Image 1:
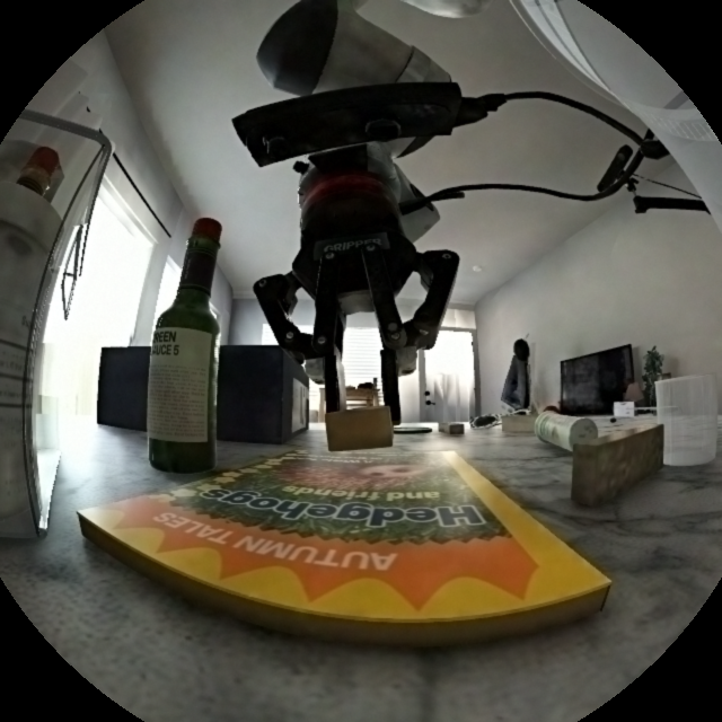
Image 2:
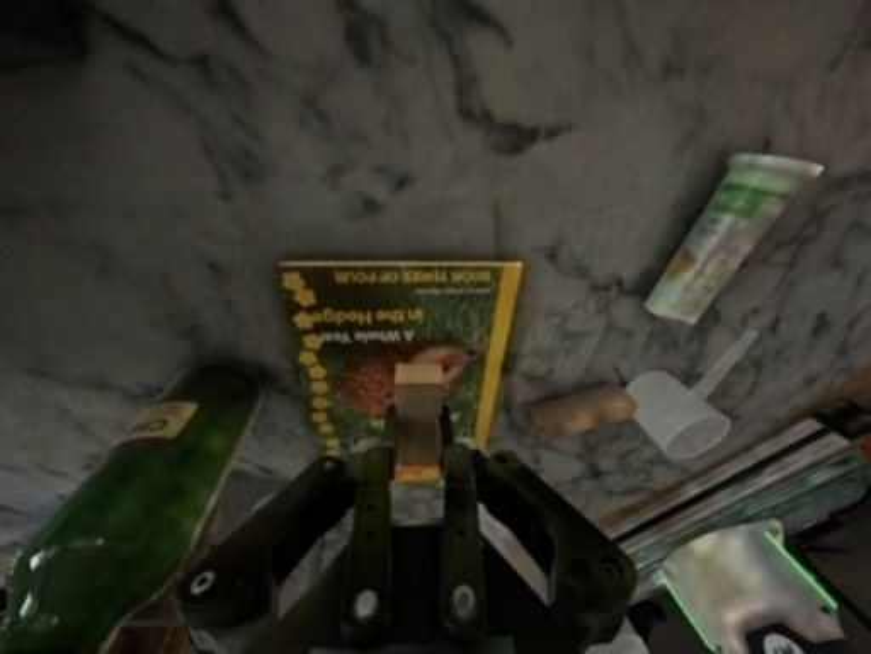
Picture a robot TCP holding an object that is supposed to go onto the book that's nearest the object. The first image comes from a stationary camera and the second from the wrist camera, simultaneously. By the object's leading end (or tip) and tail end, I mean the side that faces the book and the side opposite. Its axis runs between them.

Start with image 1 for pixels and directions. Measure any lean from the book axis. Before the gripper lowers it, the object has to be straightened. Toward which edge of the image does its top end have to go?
Right
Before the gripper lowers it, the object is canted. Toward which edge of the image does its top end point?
Left
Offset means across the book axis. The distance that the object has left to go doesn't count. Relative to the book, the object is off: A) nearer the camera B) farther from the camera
B
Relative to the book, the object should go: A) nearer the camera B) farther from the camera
A
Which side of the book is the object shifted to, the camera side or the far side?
The far side, 10.2 mm.
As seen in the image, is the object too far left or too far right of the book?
Too far right
